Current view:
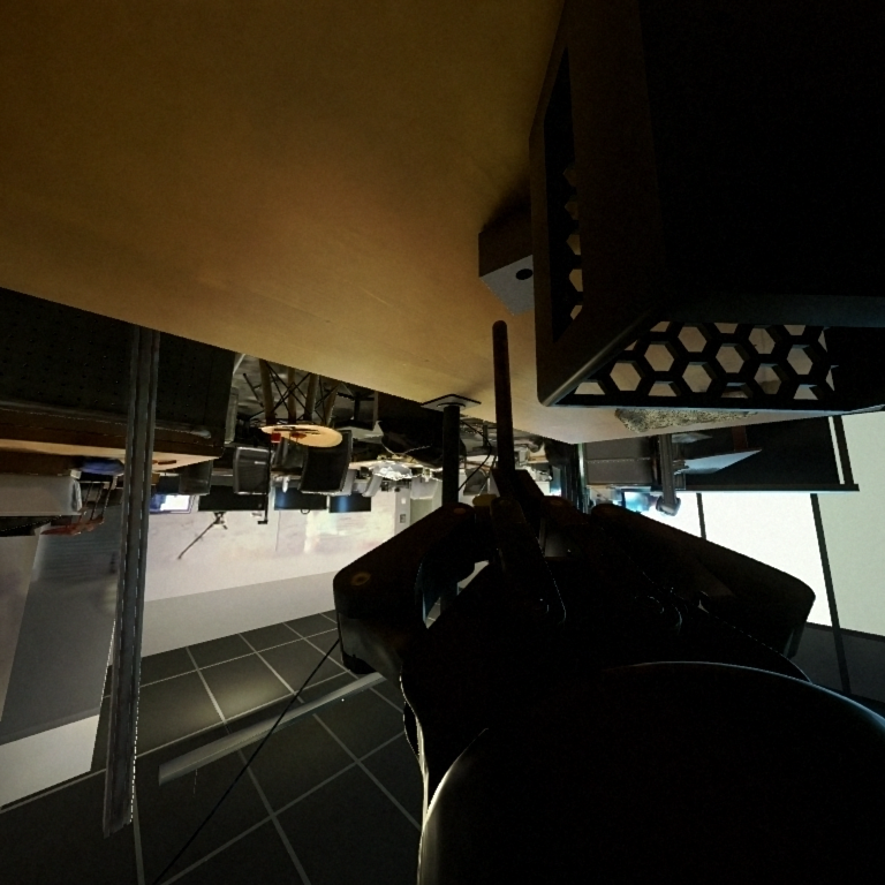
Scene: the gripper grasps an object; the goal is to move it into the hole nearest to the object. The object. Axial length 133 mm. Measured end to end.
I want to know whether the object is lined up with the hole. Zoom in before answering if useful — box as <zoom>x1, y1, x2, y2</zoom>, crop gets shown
<zoom>430, 240, 590, 400</zoom>
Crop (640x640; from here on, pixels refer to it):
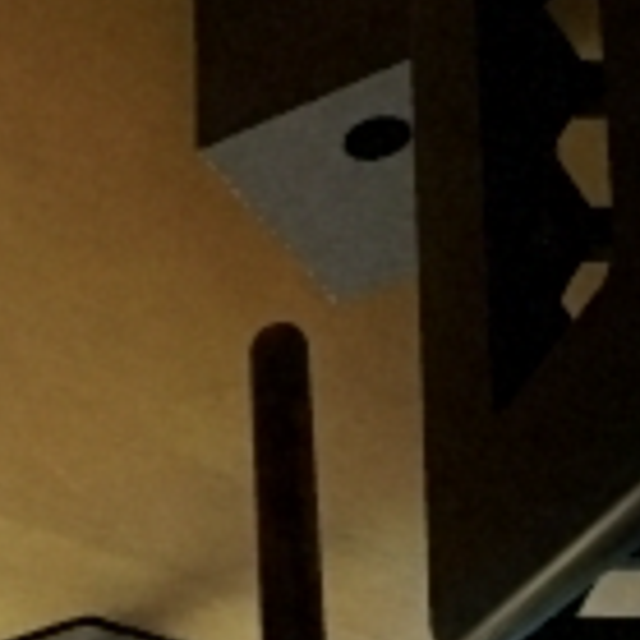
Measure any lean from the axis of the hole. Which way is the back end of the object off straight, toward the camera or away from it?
Toward the camera, by 8°.
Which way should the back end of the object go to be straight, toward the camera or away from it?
Away from the camera, by 8°.
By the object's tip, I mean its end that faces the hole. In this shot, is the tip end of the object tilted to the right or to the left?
It's tilted to the left.
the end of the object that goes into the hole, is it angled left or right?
left
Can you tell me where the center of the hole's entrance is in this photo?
(377,139)
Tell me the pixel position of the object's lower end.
(278,336)
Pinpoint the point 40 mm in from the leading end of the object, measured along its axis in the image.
(289,562)
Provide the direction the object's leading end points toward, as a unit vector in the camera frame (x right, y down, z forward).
[0.01, -0.95, 0.31]
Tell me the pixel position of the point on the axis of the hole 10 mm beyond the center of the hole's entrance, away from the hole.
(379,195)
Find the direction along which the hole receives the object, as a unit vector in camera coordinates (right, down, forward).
[0.02, -0.99, 0.16]
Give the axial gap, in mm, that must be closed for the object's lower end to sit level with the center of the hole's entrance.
32.8 mm
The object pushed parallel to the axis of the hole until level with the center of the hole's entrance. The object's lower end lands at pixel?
(275,148)
